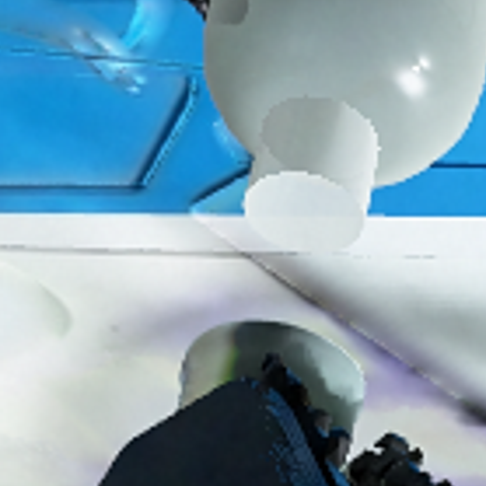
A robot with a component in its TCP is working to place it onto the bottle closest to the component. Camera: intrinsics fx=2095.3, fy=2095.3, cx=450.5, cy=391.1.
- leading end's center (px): x=274, y=377
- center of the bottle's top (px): x=303, y=214
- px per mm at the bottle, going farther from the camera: 7.4
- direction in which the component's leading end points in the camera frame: [0.12, -0.80, 0.59]
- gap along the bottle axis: 2.19 cm
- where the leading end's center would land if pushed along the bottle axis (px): x=316, y=175
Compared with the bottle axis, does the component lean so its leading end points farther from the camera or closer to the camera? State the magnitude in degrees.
0.0 deg
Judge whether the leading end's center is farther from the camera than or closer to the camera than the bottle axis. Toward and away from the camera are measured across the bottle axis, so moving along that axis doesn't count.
closer
